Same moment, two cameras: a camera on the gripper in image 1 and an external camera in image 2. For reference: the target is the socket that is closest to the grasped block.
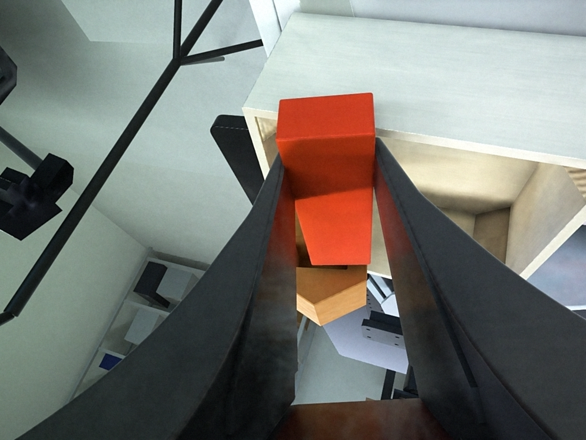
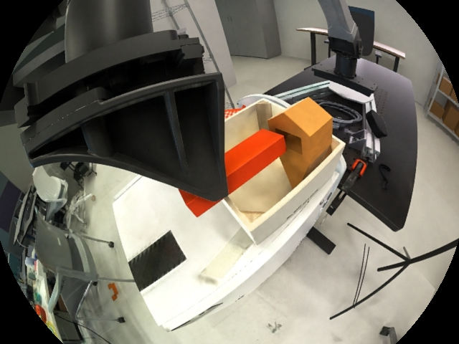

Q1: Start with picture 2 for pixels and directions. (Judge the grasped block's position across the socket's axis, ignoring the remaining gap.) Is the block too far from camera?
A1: Yes
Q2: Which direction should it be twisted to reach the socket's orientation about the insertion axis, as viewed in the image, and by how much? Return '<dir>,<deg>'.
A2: clockwise,3.7
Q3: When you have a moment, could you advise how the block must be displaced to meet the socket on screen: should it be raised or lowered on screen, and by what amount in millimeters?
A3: Lowered, 9 mm
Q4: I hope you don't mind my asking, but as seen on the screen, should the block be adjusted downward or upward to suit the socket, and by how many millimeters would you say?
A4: Downward, 9 mm
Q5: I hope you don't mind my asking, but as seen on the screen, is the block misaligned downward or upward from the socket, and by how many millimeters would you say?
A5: Upward, 9 mm
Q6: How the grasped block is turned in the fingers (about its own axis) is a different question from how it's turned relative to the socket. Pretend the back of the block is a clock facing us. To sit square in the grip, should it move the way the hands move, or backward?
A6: It should move backward, 5.0°.
